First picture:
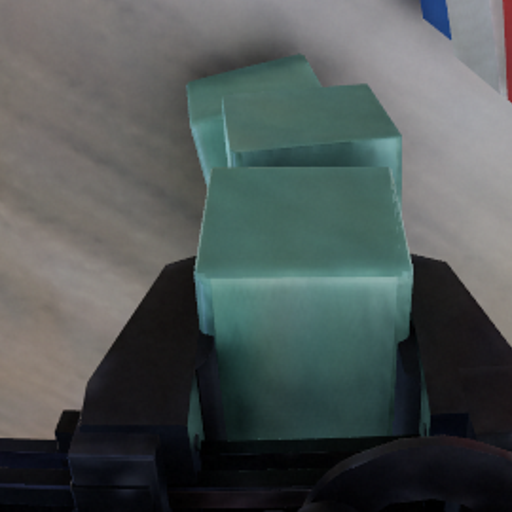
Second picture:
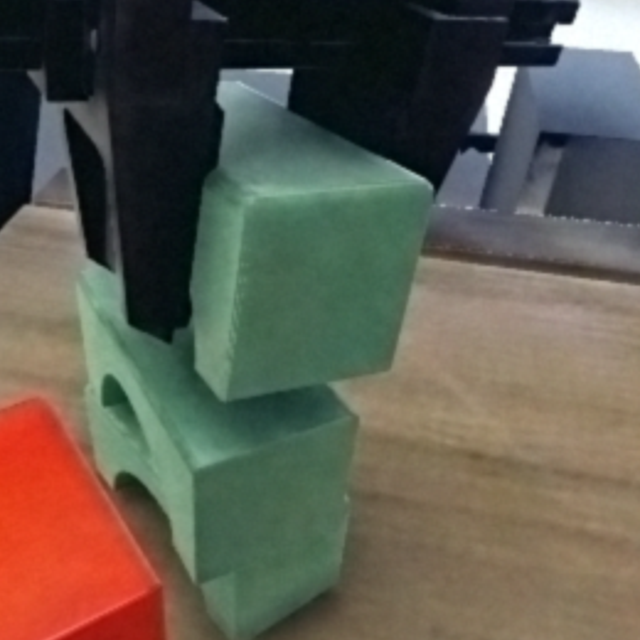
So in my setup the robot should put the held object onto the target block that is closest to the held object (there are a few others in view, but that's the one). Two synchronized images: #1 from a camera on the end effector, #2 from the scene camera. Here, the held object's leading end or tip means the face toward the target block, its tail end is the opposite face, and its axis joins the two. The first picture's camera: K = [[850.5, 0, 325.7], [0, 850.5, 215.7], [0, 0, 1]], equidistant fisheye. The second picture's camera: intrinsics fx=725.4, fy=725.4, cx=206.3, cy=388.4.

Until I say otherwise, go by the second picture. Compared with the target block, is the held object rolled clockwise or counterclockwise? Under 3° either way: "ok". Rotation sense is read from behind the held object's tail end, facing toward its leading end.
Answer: ok
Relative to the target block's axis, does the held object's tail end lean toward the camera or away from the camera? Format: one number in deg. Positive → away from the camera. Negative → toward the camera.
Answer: 7
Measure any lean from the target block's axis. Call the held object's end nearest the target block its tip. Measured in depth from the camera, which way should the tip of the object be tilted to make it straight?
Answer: Away from the camera
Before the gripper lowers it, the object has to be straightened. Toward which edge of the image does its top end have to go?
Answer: Left
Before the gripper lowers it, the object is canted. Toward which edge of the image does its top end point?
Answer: Right
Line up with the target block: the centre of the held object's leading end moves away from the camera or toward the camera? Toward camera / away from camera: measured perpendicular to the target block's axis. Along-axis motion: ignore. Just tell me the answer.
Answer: toward
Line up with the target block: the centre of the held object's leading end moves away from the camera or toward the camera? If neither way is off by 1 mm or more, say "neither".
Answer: toward
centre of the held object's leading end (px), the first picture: [303, 315]
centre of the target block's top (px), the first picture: [322, 294]
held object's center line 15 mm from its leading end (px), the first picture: [306, 372]
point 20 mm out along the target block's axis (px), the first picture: [342, 357]
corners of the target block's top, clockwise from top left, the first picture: [230, 151], [403, 136], [397, 409], [254, 427]
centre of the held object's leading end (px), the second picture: [225, 298]
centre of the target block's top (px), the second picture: [202, 334]
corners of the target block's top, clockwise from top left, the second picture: [76, 272], [208, 241], [361, 412], [193, 469]
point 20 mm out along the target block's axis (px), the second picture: [201, 237]
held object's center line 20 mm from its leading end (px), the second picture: [235, 188]
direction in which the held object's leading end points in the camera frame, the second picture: [-0.06, 0.82, 0.56]
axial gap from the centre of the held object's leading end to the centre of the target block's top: 7 mm
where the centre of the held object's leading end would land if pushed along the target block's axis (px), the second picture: [225, 328]
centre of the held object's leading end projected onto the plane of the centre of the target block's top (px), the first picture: [298, 296]
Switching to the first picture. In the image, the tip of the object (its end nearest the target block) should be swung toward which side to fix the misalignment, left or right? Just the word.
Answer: left
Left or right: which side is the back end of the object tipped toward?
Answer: Left
